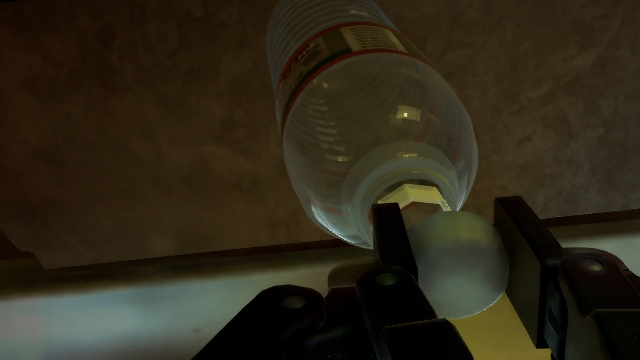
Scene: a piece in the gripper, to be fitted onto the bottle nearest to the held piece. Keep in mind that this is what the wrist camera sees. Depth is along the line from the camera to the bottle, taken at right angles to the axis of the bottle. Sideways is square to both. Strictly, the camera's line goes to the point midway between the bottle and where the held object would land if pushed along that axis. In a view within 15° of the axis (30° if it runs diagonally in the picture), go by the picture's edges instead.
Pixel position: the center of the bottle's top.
(417, 231)

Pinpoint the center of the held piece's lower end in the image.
(447, 254)

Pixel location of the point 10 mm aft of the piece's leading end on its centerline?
(455, 279)

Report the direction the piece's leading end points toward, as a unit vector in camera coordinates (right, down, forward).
[-0.01, -0.52, 0.85]

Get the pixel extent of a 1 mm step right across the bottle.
3.7

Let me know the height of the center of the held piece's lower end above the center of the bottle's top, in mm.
10.5

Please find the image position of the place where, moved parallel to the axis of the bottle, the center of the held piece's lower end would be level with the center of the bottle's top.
(436, 232)

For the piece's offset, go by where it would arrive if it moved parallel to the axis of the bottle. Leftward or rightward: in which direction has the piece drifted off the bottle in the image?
Rightward

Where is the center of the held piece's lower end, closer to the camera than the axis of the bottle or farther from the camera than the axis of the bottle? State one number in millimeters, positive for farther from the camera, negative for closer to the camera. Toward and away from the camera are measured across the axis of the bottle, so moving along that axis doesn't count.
3.1

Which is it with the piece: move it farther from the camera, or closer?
Move it closer to the camera, 3.1 mm.

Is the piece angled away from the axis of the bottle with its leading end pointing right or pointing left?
right

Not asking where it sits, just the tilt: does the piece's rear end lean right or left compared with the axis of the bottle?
left
